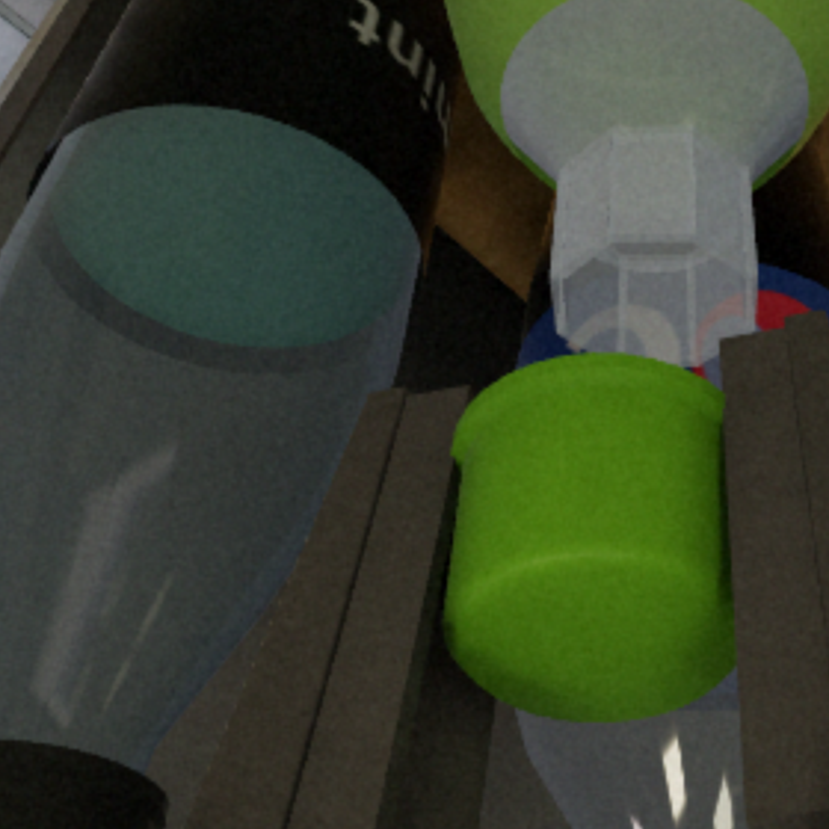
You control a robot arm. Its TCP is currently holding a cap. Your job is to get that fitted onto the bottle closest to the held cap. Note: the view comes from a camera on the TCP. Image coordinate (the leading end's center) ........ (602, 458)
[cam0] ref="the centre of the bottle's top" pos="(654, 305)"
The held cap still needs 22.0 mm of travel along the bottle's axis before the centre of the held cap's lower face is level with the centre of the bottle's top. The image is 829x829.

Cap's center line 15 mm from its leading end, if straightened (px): (598, 584)
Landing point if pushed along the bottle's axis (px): (608, 306)
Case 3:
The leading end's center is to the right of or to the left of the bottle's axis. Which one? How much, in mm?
6 mm left
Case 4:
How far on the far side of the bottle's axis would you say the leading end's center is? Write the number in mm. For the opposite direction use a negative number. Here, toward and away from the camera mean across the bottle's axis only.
0
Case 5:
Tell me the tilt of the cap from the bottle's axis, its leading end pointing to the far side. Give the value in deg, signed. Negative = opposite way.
+5
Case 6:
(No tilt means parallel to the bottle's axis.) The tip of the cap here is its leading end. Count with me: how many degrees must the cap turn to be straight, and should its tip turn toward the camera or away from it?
5 degrees, toward the camera.
